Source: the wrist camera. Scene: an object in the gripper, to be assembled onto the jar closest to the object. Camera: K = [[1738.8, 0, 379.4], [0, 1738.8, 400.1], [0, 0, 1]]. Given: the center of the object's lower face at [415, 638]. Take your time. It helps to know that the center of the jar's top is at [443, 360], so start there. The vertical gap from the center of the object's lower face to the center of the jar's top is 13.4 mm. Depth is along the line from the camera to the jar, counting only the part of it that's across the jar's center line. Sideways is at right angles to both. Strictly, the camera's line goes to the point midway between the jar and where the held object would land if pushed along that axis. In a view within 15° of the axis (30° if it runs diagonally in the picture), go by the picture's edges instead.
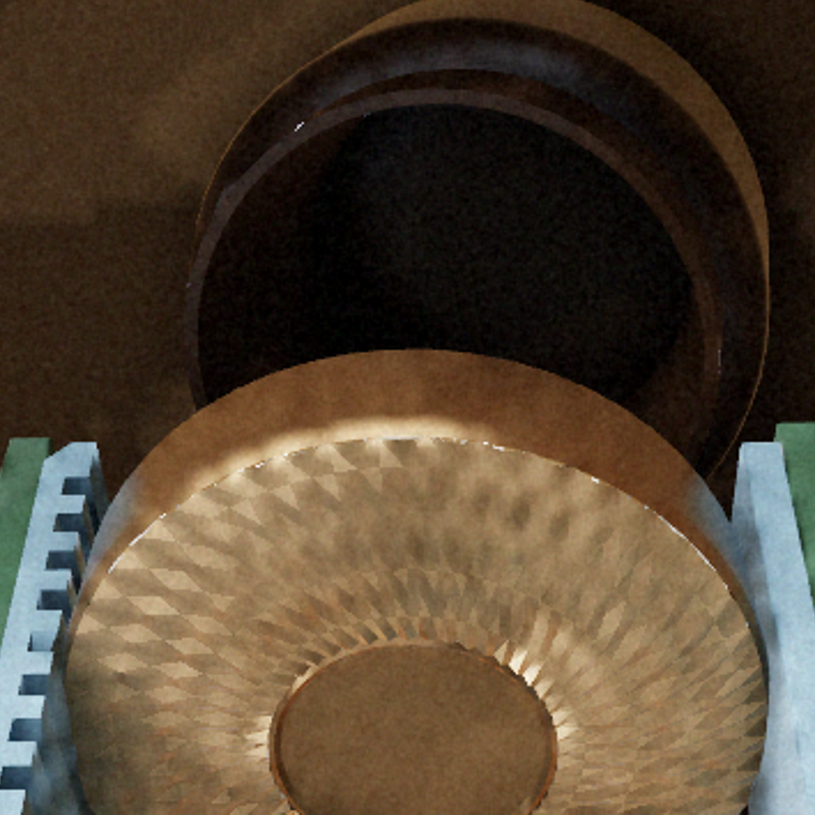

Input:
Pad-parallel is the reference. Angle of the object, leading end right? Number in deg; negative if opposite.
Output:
0

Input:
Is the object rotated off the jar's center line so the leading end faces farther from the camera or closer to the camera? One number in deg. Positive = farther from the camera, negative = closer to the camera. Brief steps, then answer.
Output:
Leading end at [415, 638]
10 mm back along its center line: [413, 719]
If it were straight, that would be at [391, 697]
The difference has a component of 12.2 px farther from the camera
At about 11.16 px/mm, that's 12.2 / 11.16 = 1.1 mm
Its rear end leans asin(1.1 / 10) = 6° that way, so its leading end points closer to the camera
=> -6

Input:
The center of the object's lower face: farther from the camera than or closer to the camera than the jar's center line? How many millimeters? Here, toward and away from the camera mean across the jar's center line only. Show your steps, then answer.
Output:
Leading end at [415, 638], jar at [443, 360]
Gap along the axis ≈ 13.4 mm
Pushed straight on, it lands at [442, 569]
Its miss has a component of 190.2 px farther from the camera
Scale that way ≈ 10.45 px/mm
Offset = 190.2 / 10.45 = 18.2 mm
=> 18.2 mm farther

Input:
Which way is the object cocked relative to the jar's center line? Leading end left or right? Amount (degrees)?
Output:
13° left
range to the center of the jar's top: 14.9 cm
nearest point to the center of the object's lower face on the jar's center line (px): [414, 413]
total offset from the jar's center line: 19.7 mm
